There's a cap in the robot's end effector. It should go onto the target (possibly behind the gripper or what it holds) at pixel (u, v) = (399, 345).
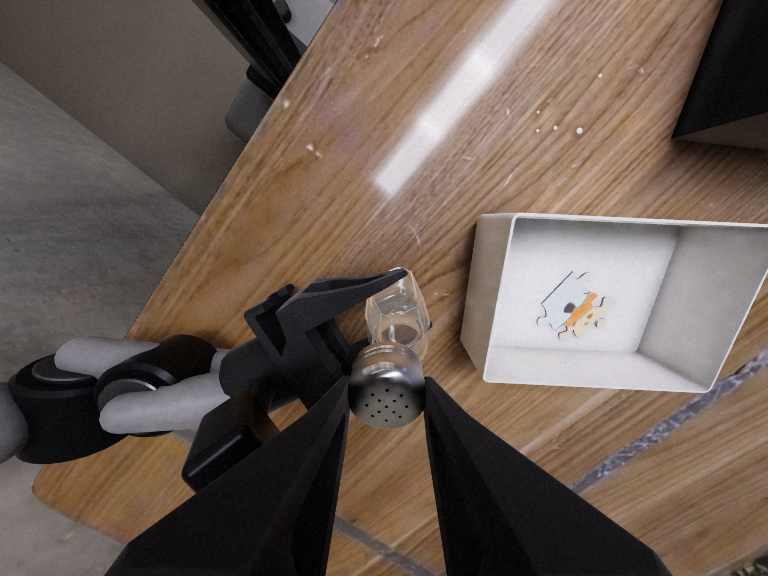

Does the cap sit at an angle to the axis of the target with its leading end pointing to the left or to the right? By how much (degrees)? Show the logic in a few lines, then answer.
Leading end at (387, 370)
20 mm back along its center line: (386, 404)
If it were straight, that would be at (386, 400)
The difference has a component of 0.0 px to the left
At about 2.48 px/mm, that's 0.0 / 2.48 = 0.0 mm
Its rear end leans asin(0.0 / 20) = 0° that way
So: 0°
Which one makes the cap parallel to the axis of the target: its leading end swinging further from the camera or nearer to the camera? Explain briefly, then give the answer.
If it were straight, the cap would be seen about 34° from end-on
It's seen about 40° from end-on
Its rear end leans 40 - 34 = 6° further from the camera, so its leading end points nearer to the camera
So: Further
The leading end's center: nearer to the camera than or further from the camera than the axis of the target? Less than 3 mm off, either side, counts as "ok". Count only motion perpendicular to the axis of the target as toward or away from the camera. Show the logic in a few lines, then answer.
Leading end at (387, 370), target at (399, 345)
Gap along the axis ≈ 15.5 mm
Pushed straight on, it lands at (387, 353)
Its miss has a component of 7.5 px further from the camera
Scale that way ≈ 1.66 px/mm
Offset = 7.5 / 1.66 = 4.5 mm
So: Further
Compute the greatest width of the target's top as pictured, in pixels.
56 px
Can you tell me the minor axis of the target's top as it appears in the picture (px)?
49 px
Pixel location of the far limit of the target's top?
(400, 370)
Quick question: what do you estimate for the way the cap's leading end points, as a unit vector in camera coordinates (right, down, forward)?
[0.02, -0.37, 0.93]
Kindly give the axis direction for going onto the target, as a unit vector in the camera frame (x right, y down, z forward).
[0.02, -0.28, 0.96]
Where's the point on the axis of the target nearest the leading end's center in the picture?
(401, 362)
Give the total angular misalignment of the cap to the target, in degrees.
6°
